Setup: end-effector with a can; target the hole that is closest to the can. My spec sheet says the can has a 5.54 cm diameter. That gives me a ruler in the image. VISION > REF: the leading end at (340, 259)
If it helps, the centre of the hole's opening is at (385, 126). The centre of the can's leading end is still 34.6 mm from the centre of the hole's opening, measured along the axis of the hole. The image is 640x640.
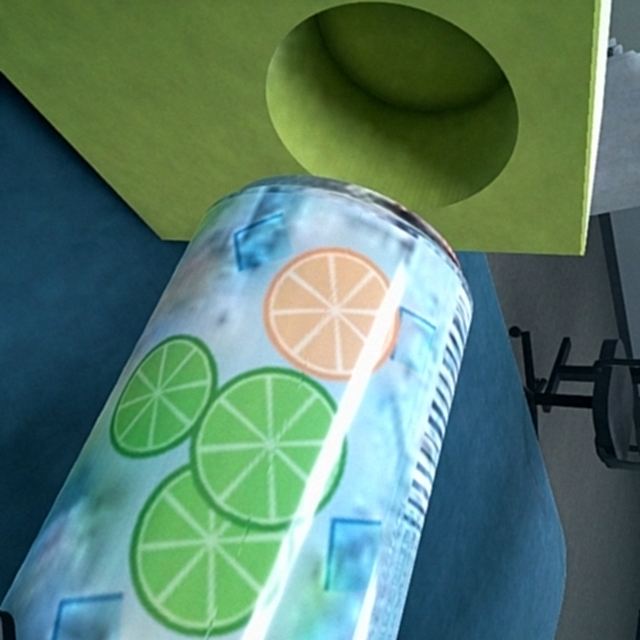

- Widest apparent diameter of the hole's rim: 259 px
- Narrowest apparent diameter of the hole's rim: 200 px
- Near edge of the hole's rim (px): (425, 11)
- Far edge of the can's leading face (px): (322, 308)
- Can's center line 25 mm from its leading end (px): (299, 369)
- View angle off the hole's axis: 45°
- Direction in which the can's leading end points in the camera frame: [0.32, -0.86, 0.40]
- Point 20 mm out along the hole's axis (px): (360, 194)
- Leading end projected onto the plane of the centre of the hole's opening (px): (383, 137)
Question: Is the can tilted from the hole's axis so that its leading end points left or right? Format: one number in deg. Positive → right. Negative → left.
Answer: 1
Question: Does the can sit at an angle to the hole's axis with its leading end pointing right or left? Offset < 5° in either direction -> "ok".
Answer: ok
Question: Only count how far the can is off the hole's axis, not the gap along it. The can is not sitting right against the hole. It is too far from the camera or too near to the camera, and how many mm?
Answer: Too far from the camera, by 3.3 mm.
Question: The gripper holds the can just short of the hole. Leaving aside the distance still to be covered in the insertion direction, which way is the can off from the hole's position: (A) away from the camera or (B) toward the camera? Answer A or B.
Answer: A
